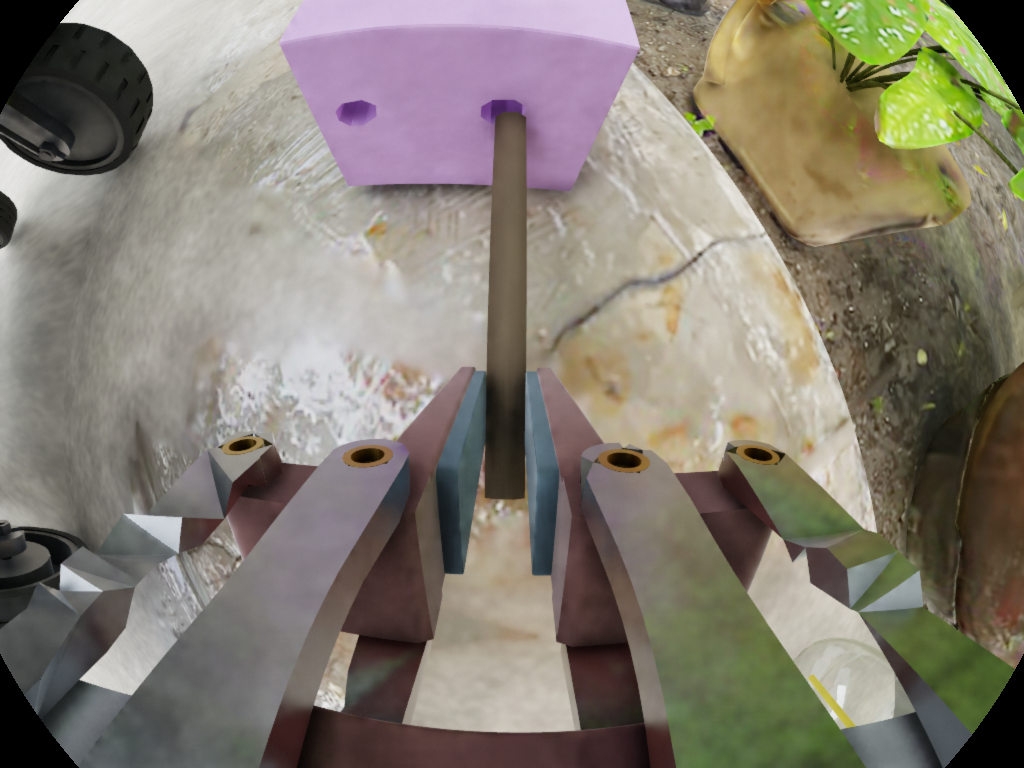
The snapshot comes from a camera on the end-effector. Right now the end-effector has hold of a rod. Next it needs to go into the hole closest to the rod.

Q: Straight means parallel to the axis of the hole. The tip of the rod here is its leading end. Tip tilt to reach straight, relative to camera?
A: 4.8° toward the camera.
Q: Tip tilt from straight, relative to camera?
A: 4.8° away from the camera.
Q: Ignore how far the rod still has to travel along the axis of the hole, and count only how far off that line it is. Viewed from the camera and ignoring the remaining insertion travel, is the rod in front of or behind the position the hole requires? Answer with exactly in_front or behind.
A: behind
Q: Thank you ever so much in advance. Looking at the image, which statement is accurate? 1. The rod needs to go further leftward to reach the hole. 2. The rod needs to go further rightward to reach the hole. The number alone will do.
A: 1
